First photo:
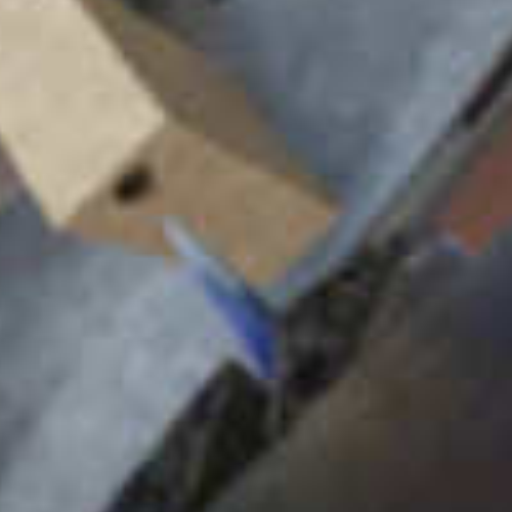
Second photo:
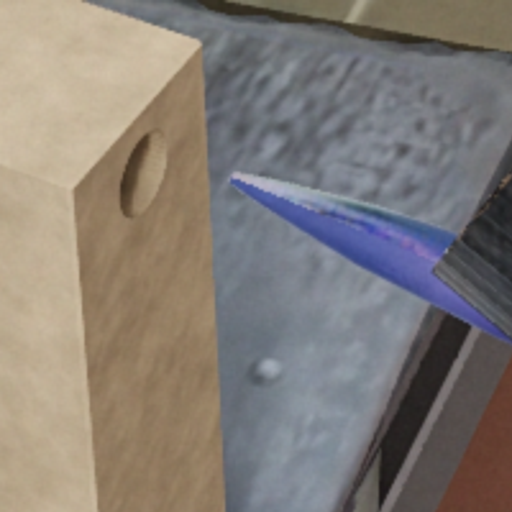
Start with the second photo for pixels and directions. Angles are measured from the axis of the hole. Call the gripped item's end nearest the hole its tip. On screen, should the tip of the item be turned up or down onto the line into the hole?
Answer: down
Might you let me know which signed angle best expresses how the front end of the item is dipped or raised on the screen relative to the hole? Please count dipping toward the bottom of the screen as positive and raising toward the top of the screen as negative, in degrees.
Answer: -4°
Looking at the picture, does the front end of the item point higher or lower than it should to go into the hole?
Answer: higher
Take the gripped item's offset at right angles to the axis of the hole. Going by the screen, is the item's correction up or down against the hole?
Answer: The correction is down on the screen.
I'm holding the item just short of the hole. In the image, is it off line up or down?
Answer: up
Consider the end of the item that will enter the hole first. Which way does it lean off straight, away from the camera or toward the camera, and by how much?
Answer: Toward the camera, 7°
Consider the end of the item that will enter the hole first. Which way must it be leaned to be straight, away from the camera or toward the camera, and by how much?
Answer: Away from the camera, 7°
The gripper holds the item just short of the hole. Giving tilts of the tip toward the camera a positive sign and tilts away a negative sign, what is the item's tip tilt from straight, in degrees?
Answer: +7°
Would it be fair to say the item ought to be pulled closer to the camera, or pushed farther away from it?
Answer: pushed
